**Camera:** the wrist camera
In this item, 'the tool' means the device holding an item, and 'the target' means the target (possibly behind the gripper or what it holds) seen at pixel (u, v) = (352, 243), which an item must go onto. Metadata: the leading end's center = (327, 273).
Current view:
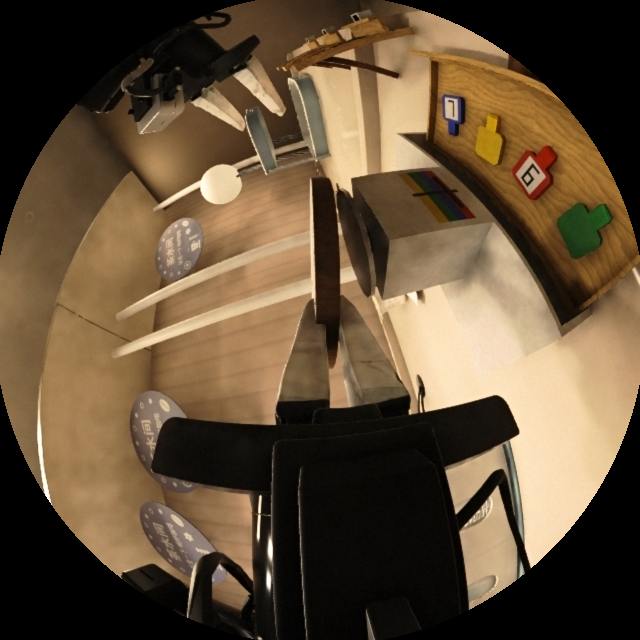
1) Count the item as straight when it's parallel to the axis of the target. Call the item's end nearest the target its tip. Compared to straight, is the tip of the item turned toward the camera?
No

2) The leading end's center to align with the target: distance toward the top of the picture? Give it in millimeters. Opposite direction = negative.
+16

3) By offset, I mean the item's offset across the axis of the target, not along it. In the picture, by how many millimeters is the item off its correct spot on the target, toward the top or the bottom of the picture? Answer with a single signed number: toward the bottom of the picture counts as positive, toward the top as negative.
+16 mm

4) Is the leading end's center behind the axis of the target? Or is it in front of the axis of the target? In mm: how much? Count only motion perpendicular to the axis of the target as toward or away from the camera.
Hard to tell from this view: somewhere between 0 mm and 17 mm behind. I'd look again from closer, or from another side.

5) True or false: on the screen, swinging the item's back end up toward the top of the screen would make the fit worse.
True

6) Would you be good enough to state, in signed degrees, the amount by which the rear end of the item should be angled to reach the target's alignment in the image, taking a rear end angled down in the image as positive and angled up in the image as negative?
+15°
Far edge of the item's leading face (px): (321, 270)
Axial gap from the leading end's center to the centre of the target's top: 22 mm
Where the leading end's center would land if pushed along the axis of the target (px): (356, 265)
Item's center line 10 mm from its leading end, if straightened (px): (314, 277)
